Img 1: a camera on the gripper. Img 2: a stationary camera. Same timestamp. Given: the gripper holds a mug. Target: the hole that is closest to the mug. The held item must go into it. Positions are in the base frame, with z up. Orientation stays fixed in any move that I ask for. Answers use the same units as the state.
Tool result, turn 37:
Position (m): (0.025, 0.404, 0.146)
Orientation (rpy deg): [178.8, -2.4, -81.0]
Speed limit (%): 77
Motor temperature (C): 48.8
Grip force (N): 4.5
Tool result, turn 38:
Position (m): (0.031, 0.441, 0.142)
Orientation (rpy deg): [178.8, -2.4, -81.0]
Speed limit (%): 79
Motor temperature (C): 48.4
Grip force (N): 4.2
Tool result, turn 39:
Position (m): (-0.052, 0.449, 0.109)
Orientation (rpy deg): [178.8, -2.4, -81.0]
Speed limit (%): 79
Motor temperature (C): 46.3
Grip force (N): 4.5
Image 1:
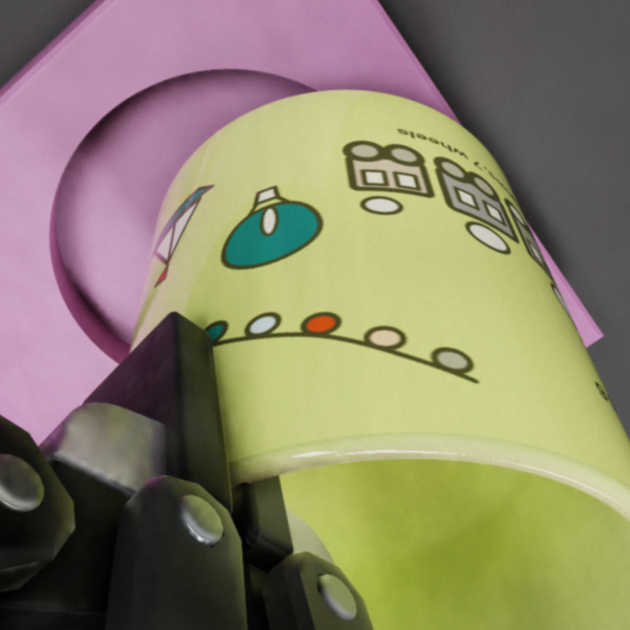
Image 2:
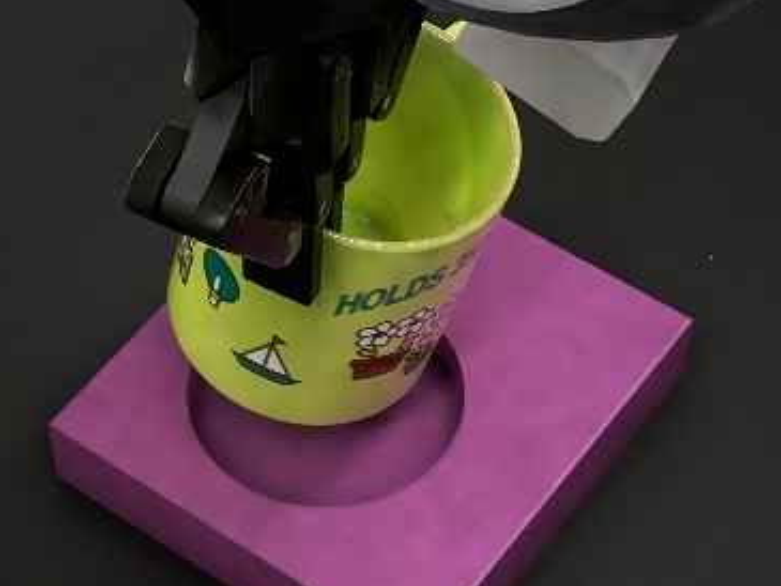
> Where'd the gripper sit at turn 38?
(0.031, 0.441, 0.142)
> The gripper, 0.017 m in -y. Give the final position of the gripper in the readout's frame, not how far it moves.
(-0.052, 0.432, 0.109)
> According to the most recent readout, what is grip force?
4.5 N
